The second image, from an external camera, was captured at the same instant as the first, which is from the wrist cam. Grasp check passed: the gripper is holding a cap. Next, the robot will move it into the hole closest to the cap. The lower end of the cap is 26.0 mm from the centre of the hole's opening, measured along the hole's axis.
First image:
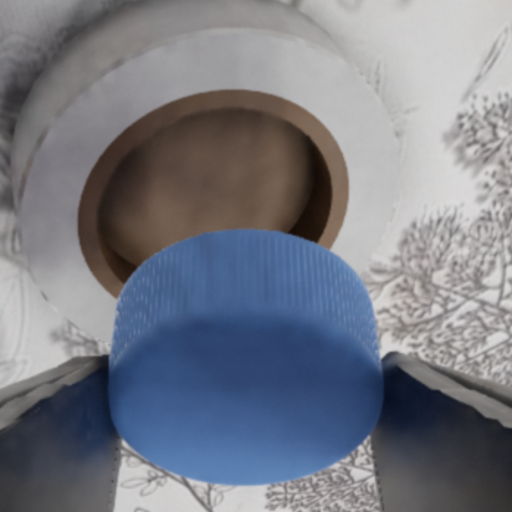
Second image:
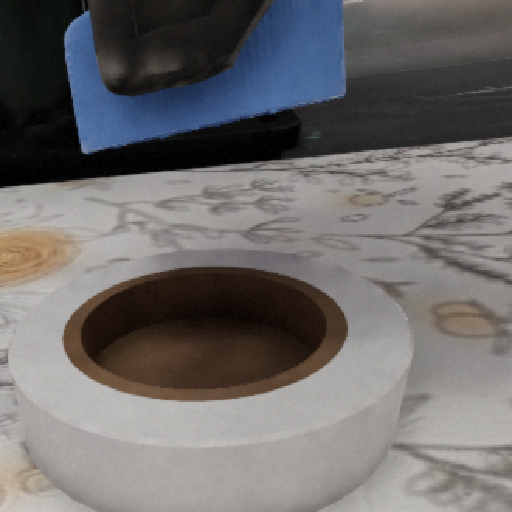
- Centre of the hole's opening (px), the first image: [217, 216]
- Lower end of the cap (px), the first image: [244, 324]
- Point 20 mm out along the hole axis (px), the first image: [251, 301]
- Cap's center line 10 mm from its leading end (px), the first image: [245, 386]
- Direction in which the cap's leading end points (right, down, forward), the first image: [-0.01, -0.71, 0.71]
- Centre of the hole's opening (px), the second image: [199, 322]
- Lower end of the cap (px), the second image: [207, 127]
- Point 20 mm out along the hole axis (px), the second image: [198, 184]
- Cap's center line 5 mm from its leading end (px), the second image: [203, 83]
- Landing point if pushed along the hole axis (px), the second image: [207, 314]
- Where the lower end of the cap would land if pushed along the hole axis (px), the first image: [200, 209]
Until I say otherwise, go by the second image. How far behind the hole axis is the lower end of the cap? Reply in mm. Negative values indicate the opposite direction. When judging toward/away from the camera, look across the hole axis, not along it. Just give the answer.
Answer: 2.7
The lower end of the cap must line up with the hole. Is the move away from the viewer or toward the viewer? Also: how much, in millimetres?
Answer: 2.7 mm toward
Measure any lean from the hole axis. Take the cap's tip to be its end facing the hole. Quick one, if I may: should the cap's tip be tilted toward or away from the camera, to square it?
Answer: Away
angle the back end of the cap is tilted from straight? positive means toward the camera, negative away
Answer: -13°
